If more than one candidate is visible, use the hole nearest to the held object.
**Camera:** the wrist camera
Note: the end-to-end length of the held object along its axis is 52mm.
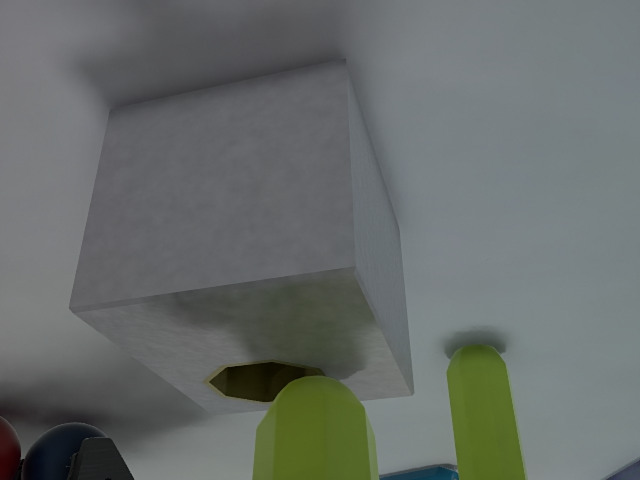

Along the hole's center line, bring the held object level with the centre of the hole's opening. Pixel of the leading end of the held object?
[315, 376]
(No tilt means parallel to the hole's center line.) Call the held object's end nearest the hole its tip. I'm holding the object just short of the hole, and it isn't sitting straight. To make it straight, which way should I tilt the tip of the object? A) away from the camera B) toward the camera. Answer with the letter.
B
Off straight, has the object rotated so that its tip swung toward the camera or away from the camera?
Away from the camera
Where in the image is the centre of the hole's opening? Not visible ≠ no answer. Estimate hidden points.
[268, 383]
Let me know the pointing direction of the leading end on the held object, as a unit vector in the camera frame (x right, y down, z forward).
[-0.01, -0.59, 0.81]
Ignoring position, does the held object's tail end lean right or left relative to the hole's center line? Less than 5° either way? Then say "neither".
neither
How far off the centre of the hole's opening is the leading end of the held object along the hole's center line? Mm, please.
4.2 mm
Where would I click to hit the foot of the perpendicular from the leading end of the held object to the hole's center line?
[267, 406]
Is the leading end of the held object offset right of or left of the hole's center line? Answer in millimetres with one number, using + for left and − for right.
-8.6
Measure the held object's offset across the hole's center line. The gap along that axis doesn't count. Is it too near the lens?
Yes
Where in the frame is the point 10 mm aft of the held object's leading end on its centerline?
[316, 447]
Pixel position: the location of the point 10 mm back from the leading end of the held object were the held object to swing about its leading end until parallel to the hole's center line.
[316, 457]
